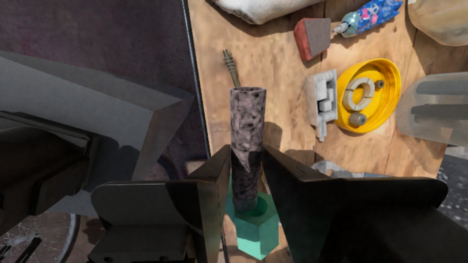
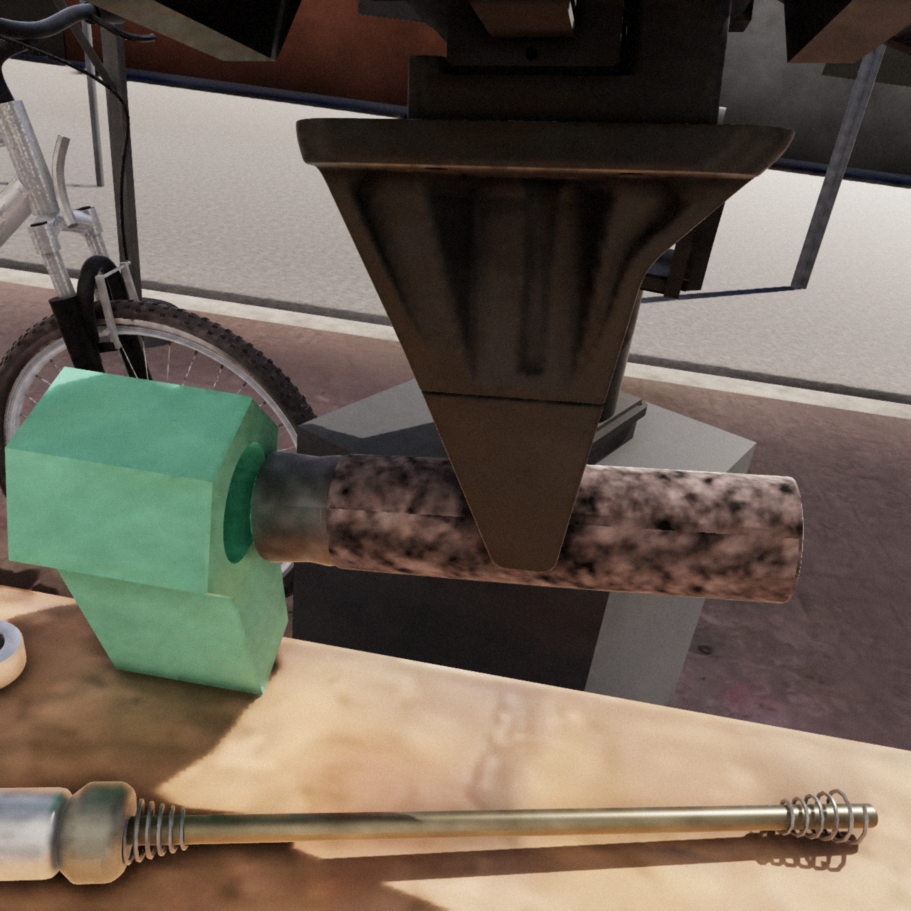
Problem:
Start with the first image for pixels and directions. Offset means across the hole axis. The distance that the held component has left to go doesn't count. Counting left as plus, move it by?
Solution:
-8.4 mm

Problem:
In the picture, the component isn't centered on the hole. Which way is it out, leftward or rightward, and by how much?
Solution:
Leftward, 8.4 mm

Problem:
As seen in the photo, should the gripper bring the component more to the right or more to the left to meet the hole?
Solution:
It should bring it more to the right.

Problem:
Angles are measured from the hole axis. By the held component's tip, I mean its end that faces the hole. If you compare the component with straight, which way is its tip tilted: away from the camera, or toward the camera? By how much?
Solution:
Away from the camera, 7 degrees

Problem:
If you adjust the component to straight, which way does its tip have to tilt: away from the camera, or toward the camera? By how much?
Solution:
Toward the camera, 7 degrees

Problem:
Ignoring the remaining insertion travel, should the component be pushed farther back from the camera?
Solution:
No.

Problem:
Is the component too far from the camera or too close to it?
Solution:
Too far from the camera, by 2.9 mm.

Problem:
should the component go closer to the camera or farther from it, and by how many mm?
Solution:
closer to the camera, 2.9 mm

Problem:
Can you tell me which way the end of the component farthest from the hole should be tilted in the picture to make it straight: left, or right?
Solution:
Left

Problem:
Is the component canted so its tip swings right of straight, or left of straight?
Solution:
Left

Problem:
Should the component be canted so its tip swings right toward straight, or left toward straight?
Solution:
Right
